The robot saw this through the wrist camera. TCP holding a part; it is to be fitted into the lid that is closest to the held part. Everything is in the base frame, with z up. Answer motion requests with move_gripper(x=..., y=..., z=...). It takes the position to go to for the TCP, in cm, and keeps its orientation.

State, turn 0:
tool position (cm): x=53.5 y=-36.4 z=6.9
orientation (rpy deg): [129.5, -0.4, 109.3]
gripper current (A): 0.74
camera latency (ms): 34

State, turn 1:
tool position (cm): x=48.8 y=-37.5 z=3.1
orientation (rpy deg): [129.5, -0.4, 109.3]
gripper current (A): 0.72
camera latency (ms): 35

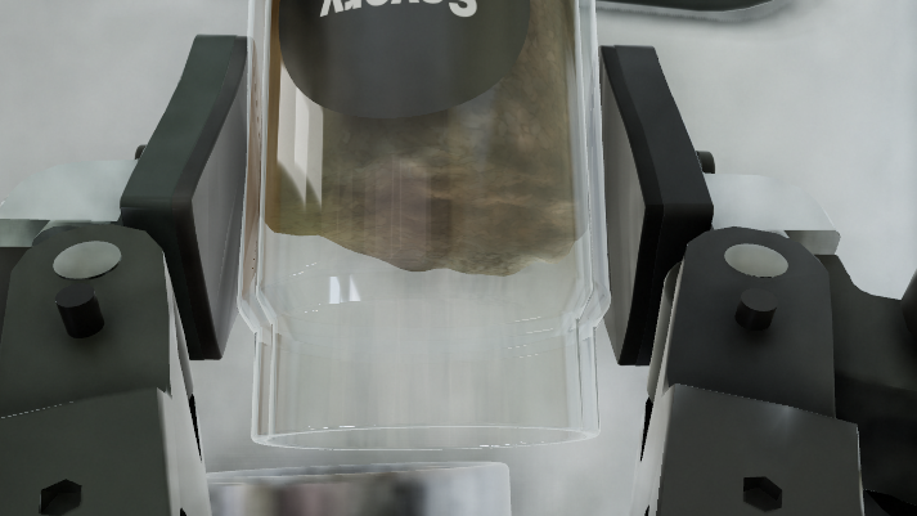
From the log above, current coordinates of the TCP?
x=48.8 y=-37.5 z=3.1

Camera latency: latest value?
35 ms

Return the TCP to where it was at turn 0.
move_gripper(x=53.5, y=-36.4, z=6.9)
